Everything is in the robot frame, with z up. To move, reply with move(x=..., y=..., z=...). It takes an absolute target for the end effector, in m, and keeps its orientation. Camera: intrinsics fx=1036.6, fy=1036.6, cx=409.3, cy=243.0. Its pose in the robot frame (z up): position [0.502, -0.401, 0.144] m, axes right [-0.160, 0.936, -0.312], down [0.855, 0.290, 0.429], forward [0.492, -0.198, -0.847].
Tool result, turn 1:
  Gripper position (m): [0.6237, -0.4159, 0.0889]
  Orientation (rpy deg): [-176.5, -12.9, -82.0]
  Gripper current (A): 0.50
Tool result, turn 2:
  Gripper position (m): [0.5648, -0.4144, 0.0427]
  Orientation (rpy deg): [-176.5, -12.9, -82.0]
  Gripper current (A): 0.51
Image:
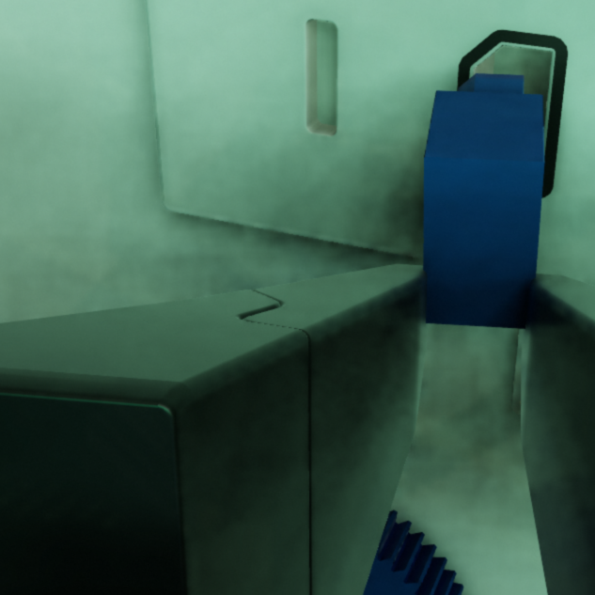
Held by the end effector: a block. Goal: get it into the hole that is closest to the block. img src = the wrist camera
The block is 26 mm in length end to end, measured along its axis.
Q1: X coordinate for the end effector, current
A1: 0.5648
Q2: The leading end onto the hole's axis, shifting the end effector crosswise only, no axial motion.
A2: move(x=0.5649, y=-0.4139, z=0.0427)
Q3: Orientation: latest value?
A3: [-176.5, -12.9, -82.0]
